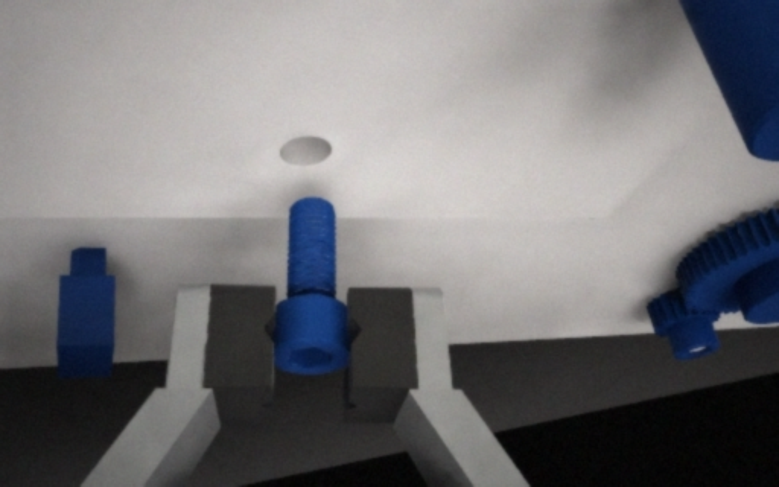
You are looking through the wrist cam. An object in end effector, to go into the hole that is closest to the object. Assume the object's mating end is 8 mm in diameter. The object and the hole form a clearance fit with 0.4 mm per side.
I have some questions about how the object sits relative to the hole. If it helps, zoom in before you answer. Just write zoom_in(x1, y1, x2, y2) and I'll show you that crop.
zoom_in(200, 40, 570, 410)
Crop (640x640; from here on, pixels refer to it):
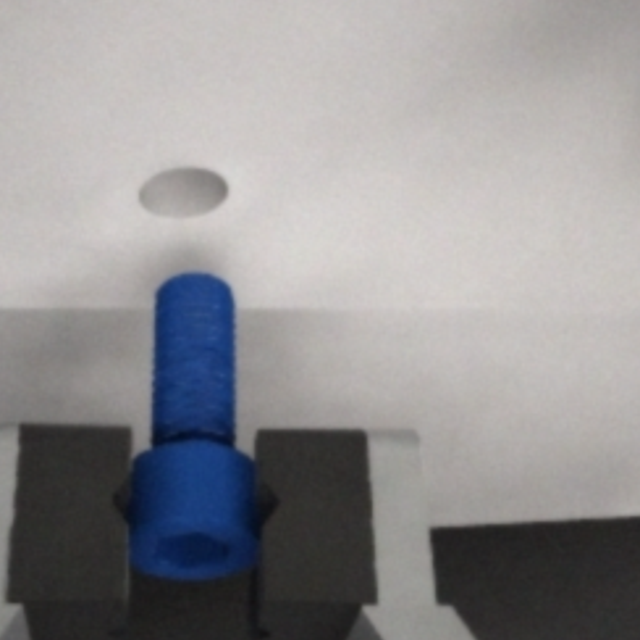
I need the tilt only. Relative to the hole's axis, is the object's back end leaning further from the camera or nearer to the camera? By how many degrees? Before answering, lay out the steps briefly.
If it were straight, the object would be seen about 59° from end-on
It's seen about 54° from end-on
Its back end leans 59 - 54 = 5° nearer to the camera, so its leading end points further from the camera
Answer: Nearer, 5°
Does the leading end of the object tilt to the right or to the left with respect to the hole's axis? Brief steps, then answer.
Leading end at (195, 296)
20 mm back along its center line: (192, 470)
If it were straight, that would be at (218, 478)
The difference has a component of 24.6 px to the left
At about 10.72 px/mm, that's 24.6 / 10.72 = 2.3 mm
Its back end leans asin(2.3 / 20) = 7° that way, so its leading end points to the right
Answer: Right
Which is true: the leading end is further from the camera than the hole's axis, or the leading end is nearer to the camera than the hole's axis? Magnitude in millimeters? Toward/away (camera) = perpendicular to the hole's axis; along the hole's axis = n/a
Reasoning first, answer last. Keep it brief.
Leading end at (195, 296), hole at (183, 195)
Gap along the axis ≈ 10.4 mm
Pushed straight in, it lands at (184, 212)
Its miss has a component of 16.5 px further from the camera
Scale that way ≈ 5.54 px/mm
Offset = 16.5 / 5.54 = 3.0 mm
Answer: Further, 3.0 mm
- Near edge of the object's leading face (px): (192, 272)
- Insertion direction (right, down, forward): [-0.16, -0.87, 0.46]
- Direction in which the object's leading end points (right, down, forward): [-0.05, -0.83, 0.56]
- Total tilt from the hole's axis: 9°
